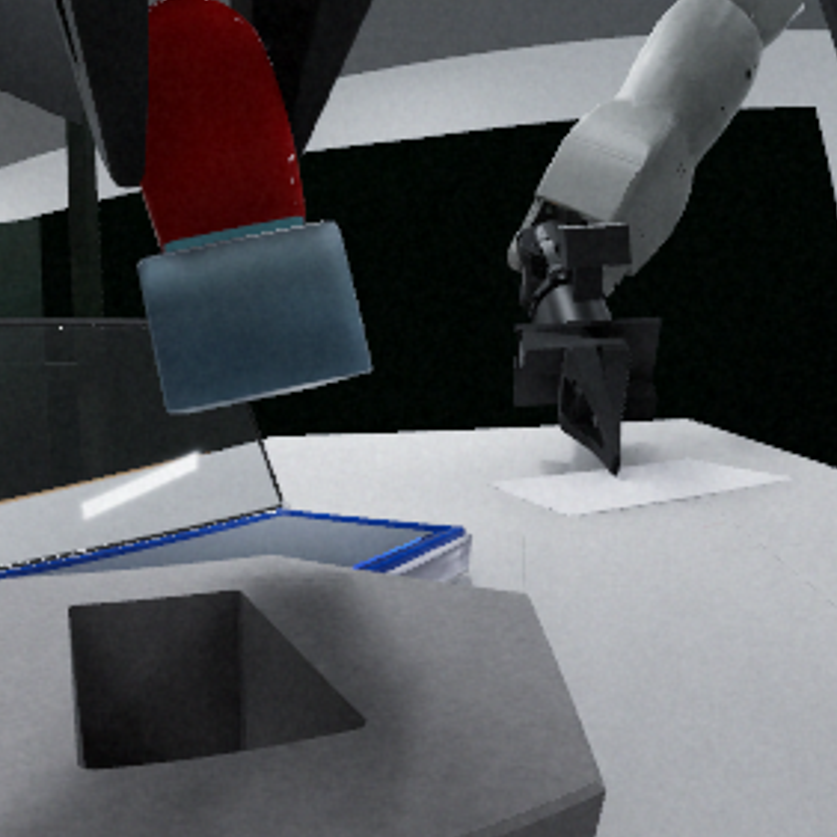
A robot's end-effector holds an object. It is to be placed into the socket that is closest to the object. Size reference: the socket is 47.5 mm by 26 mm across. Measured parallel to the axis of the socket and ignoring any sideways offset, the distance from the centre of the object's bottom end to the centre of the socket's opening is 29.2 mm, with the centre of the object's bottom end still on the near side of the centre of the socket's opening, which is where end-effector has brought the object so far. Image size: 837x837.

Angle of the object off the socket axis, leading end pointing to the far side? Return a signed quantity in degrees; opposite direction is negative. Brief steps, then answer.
If it were straight, the object would be seen about 89° from end-on
It's seen about 91° from end-on
Its rear end leans 91 - 89 = 2° to the far side, so its leading end points to the near side
So: -2

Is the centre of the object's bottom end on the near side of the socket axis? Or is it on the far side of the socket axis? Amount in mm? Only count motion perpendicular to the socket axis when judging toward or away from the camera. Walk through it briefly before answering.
Leading end at (259, 397), socket at (182, 655)
Gap along the axis ≈ 29.2 mm
Pushed straight in, it lands at (267, 596)
Its miss has a component of 54.3 px to the far side
Scale that way ≈ 2.54 px/mm
Offset = 54.3 / 2.54 = 21.4 mm
So: 21.4 mm to the far side

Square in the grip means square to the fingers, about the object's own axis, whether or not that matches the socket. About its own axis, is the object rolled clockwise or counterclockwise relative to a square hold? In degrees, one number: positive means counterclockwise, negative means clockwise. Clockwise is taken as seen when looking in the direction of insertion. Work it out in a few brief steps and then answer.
Across its leading end, its midline runs from (177, 413) to (339, 380)
Square in the fingers, that would run from (178, 413) to (333, 381)
So it's rolled about 13° clockwise
So: -13

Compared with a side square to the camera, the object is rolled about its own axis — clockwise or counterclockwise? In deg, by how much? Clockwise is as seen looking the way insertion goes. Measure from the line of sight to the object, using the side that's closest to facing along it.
4 deg counterclockwise

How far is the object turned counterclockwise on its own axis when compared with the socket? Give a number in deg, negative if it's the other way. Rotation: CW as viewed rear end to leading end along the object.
-13

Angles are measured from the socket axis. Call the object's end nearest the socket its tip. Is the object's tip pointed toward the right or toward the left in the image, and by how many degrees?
Toward the right, 8°

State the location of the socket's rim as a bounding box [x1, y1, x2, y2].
[68, 588, 371, 771]

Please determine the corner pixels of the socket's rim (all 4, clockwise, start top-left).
(68, 605), (239, 588), (371, 725), (77, 771)

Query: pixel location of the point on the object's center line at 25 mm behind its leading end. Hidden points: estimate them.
(222, 228)

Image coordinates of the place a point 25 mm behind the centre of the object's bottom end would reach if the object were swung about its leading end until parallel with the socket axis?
(247, 223)
